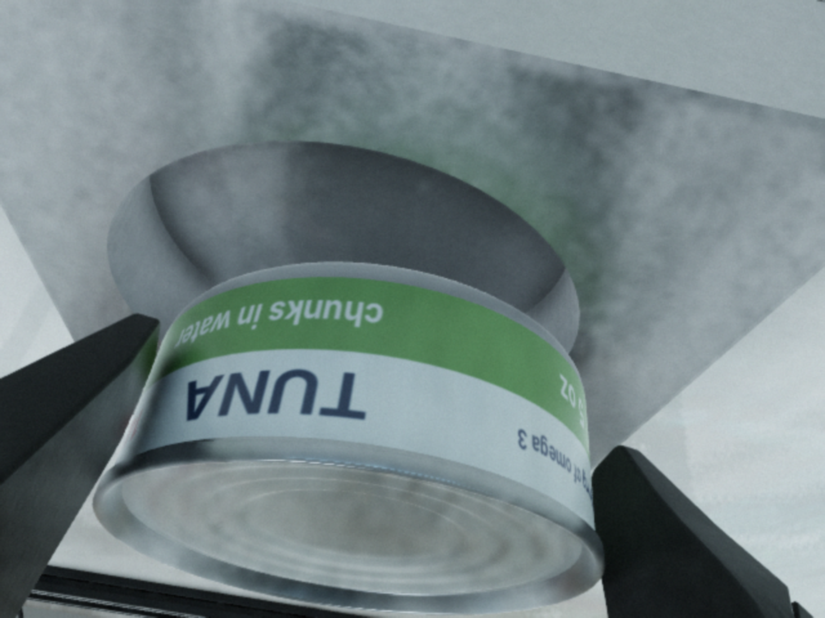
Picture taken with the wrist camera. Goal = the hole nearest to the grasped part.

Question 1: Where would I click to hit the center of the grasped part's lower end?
(375,384)
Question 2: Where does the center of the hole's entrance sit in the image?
(343,320)
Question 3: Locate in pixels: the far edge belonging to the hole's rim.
(331,414)
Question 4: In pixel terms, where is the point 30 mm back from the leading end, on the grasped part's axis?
(353,530)
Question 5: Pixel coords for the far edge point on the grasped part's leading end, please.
(357,458)
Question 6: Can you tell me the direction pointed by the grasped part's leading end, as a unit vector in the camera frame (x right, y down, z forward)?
[0.10, -0.80, 0.59]
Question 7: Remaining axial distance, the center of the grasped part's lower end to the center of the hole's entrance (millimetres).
3.6 mm
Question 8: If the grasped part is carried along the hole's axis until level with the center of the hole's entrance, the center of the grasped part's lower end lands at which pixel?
(377,369)
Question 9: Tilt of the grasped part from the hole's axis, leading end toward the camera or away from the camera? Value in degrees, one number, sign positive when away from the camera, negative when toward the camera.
+1
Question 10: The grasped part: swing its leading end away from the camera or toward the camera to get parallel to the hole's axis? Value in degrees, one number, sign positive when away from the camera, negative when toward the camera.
-1
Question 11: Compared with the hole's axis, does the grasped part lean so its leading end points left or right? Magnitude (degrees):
Left, 1°
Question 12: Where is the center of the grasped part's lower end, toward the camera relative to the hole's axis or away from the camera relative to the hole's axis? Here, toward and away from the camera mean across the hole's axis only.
Away
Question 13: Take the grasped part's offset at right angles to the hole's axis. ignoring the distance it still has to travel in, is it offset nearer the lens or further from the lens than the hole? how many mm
further from the lens, 16.2 mm
